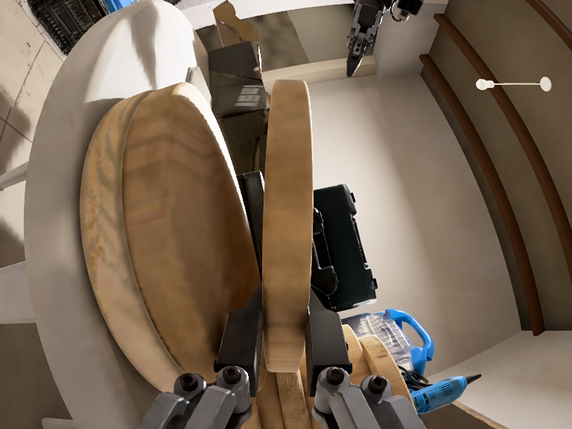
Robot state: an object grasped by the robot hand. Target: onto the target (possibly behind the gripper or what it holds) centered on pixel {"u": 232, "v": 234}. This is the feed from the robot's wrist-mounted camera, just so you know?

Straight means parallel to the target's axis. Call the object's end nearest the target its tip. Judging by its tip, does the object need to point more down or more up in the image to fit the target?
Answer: down
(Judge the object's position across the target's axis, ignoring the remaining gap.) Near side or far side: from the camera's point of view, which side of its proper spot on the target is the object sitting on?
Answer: Far side
